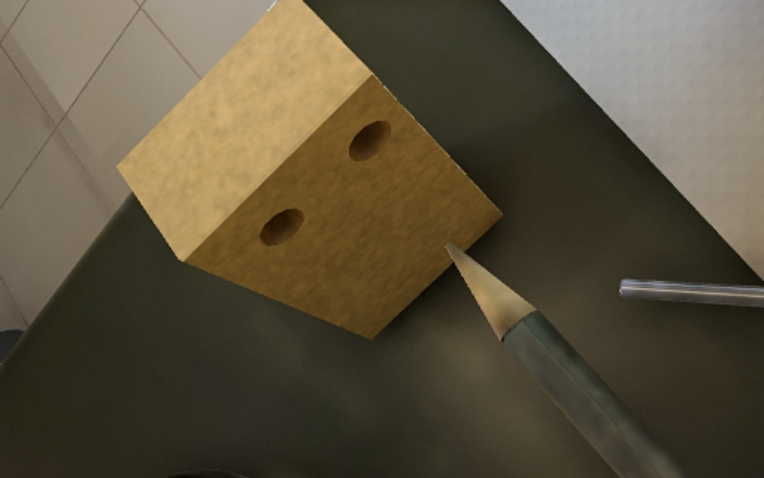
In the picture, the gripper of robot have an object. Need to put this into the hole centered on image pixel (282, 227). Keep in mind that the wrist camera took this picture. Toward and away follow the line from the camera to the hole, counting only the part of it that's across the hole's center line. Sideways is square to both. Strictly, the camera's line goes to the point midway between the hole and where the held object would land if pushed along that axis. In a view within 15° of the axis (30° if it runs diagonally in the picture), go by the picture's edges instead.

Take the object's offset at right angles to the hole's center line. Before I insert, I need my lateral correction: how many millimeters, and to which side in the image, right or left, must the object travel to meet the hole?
18 mm, left
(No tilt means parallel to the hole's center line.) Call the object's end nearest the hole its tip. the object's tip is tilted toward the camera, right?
yes
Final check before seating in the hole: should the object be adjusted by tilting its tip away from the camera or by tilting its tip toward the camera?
It should be adjusted by tilting its tip 5.9° away from the camera.
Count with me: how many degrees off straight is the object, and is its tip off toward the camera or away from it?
5.9 degrees, toward the camera.
